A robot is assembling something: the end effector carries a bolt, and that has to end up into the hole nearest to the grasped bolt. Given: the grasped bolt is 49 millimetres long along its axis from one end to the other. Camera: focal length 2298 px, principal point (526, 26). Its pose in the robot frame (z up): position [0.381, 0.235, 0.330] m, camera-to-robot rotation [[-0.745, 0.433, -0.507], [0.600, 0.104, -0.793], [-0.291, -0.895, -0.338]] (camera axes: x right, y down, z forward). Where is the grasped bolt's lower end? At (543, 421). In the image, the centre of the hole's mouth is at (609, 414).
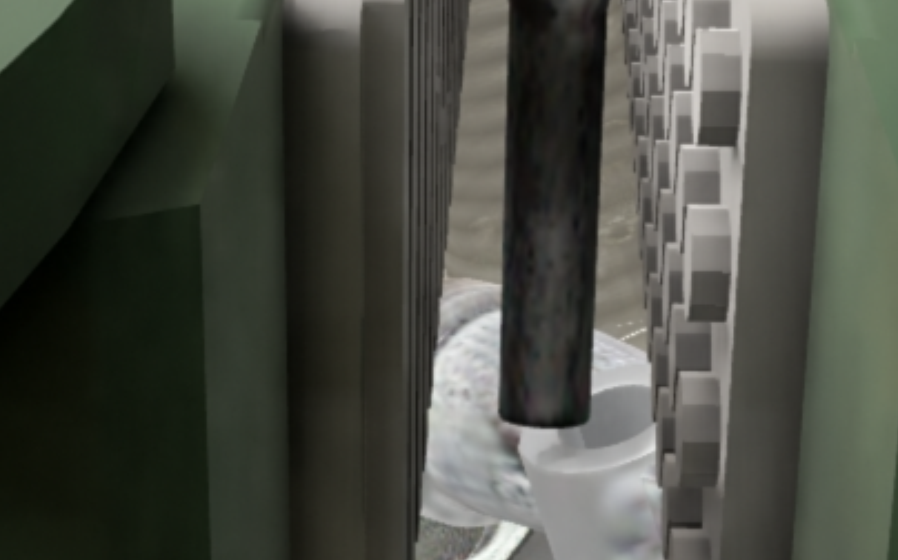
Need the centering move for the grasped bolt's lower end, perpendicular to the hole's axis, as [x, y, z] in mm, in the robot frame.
[-4.4, 0.0, 0.0]
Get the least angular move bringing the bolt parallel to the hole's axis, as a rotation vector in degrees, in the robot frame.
[11, 15, 0]
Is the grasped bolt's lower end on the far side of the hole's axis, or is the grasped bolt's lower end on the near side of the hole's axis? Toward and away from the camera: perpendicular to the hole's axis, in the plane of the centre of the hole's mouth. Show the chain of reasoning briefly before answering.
Leading end at (543, 421), hole at (609, 414)
Gap along the axis ≈ 2.3 mm
Pushed straight in, it lands at (554, 453)
Its miss has a component of 18.9 px to the near side
Scale that way ≈ 8.44 px/mm
Offset = 18.9 / 8.44 = 2.2 mm
Final answer: near side
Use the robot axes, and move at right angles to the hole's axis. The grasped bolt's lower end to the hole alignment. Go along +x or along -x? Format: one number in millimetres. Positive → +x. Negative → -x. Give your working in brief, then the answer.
Move right ≈ 3.8 mm, along [-0.86, 0.51, 0.00]
Move to the far side ≈ 2.2 mm, along [-0.51, -0.86, 0.00]
x: 3.8 × -0.86 + 2.2 × -0.51 = -4.4 mm
Final answer: -4.4
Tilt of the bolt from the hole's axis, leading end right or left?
left
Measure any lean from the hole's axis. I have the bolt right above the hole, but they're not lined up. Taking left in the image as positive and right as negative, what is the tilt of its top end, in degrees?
-18°
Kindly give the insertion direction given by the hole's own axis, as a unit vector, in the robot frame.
[0.00, 0.00, -1.00]
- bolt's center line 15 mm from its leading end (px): (552, 188)
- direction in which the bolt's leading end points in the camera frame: [-0.03, 0.94, 0.35]
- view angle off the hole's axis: 61°
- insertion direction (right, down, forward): [0.29, 0.90, 0.34]
